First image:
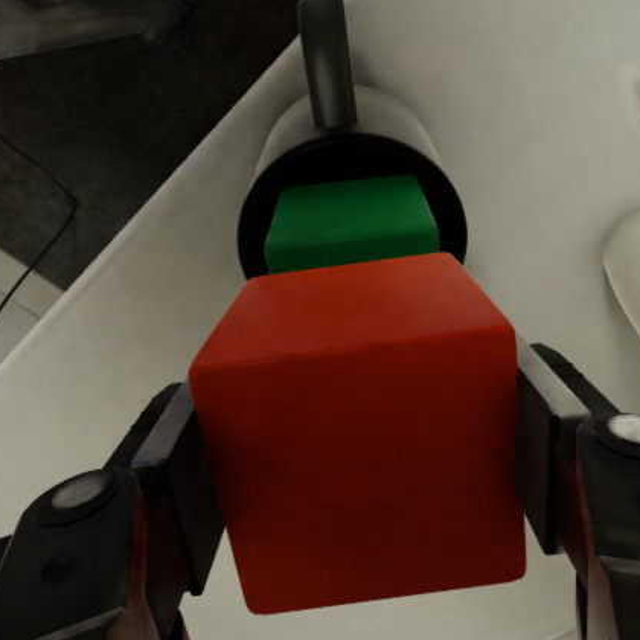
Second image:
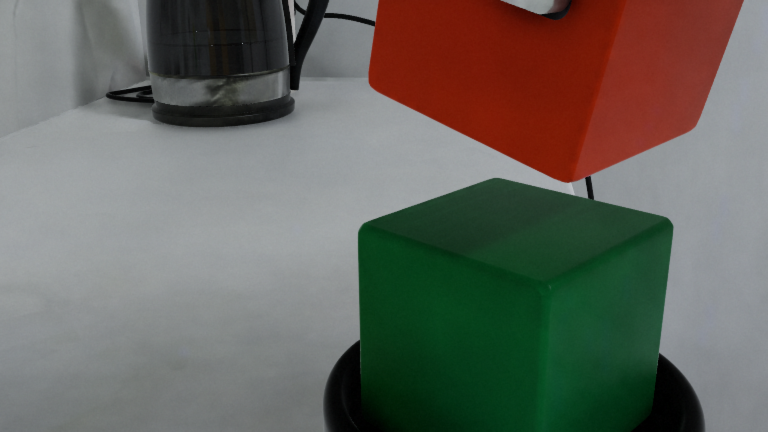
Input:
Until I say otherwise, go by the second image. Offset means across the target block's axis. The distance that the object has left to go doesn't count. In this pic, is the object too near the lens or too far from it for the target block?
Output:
Too near
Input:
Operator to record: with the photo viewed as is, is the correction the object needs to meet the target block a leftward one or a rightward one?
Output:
Leftward
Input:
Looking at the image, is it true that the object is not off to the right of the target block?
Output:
No
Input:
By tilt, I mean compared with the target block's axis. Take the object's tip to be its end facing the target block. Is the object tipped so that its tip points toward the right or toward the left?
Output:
Its tip points toward the left.
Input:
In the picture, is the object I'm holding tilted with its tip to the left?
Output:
Yes
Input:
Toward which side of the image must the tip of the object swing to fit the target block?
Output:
Right
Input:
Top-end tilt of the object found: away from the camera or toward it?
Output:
The top end is tilted 8° toward the camera.
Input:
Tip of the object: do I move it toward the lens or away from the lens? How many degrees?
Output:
Toward the lens, 8°
